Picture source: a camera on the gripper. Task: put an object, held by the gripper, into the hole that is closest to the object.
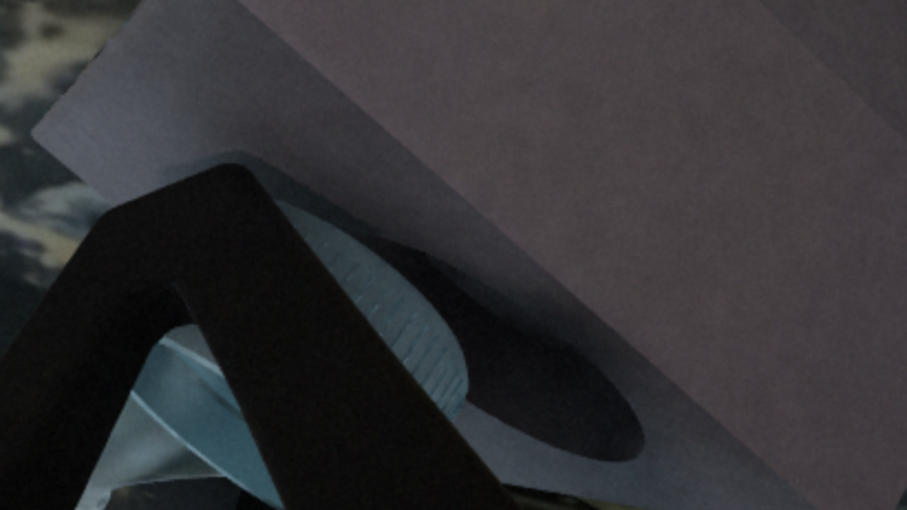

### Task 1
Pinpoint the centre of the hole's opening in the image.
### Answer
x=476, y=350

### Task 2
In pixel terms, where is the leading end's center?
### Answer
x=331, y=296

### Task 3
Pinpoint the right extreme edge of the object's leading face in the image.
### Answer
x=468, y=391

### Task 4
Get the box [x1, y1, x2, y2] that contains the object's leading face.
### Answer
[200, 185, 474, 399]

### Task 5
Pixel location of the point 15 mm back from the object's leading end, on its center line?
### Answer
x=238, y=425

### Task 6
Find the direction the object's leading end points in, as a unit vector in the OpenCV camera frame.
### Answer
[0.58, -0.73, 0.37]

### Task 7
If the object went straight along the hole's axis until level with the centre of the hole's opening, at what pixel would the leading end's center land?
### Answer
x=355, y=262

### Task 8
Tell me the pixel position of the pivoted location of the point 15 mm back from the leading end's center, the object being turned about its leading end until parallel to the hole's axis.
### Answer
x=236, y=427

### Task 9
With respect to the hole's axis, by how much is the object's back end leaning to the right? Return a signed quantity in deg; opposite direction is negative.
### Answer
0.6

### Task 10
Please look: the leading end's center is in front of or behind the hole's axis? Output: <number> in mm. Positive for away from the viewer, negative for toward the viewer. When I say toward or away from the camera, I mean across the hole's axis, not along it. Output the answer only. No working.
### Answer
-0.9

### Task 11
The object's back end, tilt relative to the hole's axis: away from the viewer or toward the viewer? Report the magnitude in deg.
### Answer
toward, 5.5 degrees

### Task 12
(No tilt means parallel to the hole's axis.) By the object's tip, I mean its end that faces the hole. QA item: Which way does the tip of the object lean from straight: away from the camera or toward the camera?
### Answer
The tip leans 5.5° away from the camera.
